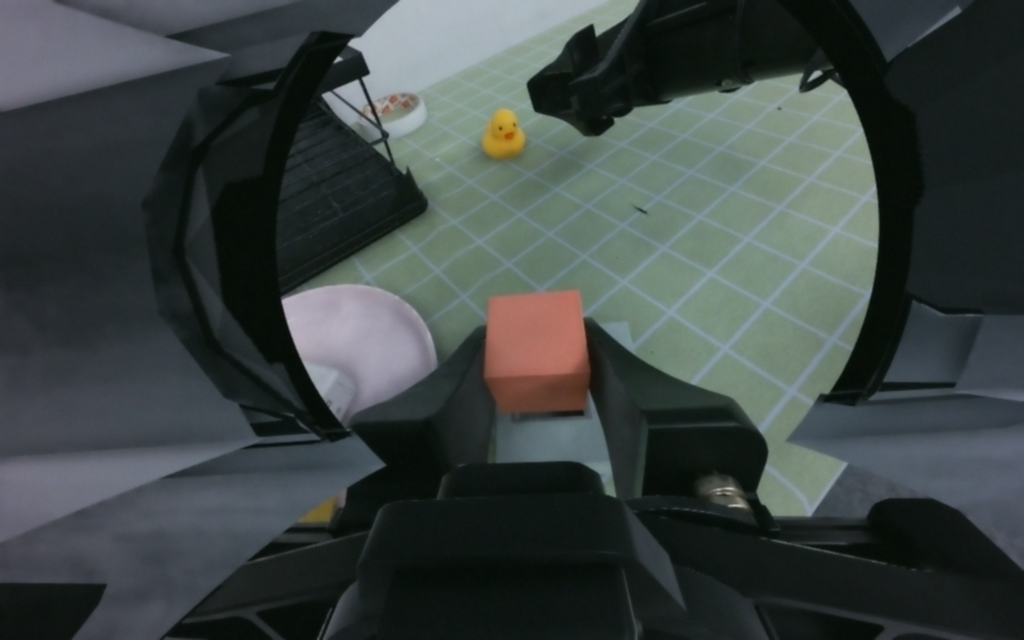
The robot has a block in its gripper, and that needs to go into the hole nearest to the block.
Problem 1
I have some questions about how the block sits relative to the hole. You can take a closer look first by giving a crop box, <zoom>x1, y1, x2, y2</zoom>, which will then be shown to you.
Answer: <zoom>460, 290, 670, 500</zoom>
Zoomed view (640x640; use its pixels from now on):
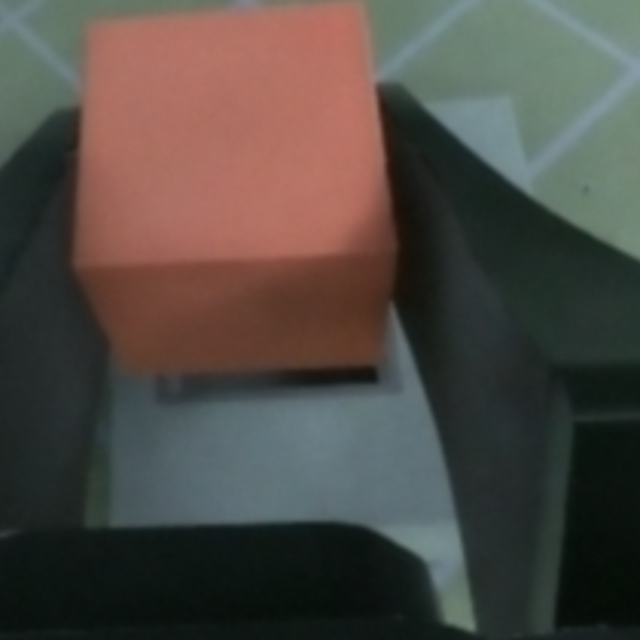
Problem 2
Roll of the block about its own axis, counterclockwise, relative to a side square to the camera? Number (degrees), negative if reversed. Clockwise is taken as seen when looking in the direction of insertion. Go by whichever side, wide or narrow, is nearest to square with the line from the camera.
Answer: -5.4
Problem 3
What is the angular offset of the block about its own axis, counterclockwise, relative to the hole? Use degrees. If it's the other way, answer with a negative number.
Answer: -0.6
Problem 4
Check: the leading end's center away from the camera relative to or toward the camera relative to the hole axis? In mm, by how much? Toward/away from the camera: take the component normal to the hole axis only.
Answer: toward, 6.1 mm
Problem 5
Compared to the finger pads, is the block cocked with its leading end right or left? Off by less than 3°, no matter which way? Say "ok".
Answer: ok
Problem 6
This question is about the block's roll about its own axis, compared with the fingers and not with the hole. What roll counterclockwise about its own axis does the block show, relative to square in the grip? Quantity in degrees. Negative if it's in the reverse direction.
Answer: -0.1
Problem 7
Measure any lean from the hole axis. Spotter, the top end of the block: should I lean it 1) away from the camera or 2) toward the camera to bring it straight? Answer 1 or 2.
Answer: 2
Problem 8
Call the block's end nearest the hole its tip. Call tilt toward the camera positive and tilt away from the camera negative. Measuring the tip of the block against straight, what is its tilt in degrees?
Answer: +2.0°
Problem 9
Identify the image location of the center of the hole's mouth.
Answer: (269, 284)
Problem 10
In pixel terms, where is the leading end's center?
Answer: (246, 254)
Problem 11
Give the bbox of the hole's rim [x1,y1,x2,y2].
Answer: [164, 184, 390, 393]
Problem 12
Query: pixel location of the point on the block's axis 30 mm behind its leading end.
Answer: (229, 144)
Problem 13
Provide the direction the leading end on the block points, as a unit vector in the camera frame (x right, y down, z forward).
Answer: [0.14, 0.57, 0.81]
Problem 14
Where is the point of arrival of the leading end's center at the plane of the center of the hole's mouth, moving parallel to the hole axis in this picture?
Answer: (256, 320)
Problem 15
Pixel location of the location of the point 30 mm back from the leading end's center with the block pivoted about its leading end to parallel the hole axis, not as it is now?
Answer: (229, 152)
